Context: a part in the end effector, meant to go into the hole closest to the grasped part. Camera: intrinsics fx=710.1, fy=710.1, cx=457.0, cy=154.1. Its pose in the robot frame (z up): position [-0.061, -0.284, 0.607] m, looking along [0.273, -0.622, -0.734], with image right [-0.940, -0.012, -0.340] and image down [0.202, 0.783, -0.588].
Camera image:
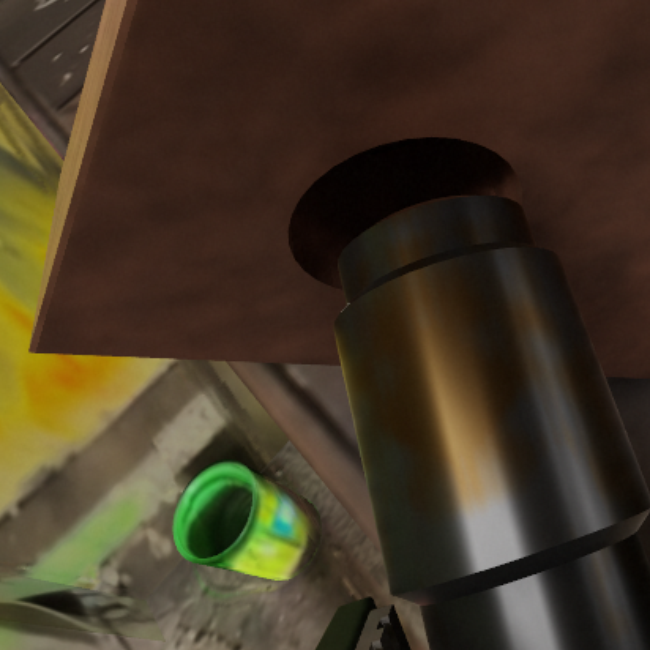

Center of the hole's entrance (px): [409, 223]
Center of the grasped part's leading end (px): [429, 230]
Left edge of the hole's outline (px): [293, 256]
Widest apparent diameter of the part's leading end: 180 px
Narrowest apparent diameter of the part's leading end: 66 px
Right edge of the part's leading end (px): [514, 205]
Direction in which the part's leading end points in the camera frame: [-0.29, -0.85, 0.44]
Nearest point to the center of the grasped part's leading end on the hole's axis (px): [413, 241]
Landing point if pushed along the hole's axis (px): [424, 212]
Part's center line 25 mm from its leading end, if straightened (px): [472, 380]

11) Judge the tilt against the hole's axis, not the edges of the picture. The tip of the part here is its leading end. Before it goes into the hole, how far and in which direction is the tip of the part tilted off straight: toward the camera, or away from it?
16° toward the camera

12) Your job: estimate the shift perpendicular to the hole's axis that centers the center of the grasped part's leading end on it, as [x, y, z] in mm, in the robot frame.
[2.9, 0.8, -1.1]

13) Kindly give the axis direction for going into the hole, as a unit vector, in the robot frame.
[0.28, -0.96, 0.00]

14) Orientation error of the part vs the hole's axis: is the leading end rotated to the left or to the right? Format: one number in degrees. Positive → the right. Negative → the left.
-1

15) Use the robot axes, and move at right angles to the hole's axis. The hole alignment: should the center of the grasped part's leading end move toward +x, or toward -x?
+x

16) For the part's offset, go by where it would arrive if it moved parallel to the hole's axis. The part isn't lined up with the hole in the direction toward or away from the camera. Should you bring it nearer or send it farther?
Farther

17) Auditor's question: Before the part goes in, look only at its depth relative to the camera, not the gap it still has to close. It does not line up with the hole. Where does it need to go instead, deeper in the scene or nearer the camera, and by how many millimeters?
Deeper in the scene, 1.7 mm
